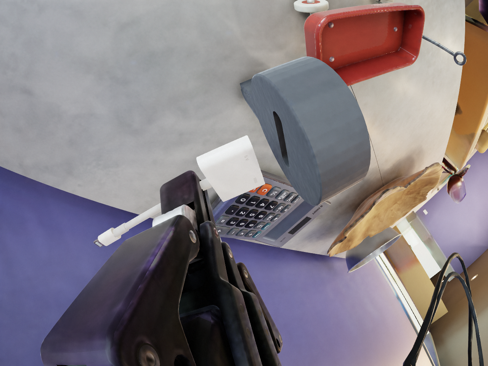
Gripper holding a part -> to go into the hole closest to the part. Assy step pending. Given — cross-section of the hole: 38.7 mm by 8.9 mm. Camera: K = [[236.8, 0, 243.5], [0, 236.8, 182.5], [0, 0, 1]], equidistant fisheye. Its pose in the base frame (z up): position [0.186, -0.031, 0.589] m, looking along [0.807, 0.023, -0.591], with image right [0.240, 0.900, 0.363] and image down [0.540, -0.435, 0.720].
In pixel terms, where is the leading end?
[257, 161]
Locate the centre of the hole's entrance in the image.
[282, 141]
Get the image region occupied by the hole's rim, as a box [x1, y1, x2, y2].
[273, 111, 289, 167]
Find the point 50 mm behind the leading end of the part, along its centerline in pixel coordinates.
[171, 199]
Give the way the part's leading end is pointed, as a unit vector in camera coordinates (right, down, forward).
[0.92, -0.40, -0.03]
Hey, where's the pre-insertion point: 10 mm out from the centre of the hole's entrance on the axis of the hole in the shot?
[264, 149]
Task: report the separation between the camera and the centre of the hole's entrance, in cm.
12.3 cm
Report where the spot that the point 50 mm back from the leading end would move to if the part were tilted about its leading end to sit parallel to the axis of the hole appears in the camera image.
[171, 203]
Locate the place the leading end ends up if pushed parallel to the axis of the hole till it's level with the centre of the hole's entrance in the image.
[284, 148]
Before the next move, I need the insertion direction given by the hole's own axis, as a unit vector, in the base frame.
[0.00, 1.00, 0.00]
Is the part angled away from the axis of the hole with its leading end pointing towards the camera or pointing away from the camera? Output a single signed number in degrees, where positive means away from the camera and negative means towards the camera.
-3
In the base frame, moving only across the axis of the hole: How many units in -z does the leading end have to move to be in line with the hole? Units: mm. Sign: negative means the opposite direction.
1.4
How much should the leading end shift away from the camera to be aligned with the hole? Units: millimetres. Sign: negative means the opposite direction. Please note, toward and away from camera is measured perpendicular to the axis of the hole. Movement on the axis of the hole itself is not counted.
-2.4
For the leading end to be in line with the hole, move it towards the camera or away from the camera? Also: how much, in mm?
towards, 2.4 mm
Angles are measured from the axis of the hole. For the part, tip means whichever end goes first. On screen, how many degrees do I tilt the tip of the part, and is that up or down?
2°, up
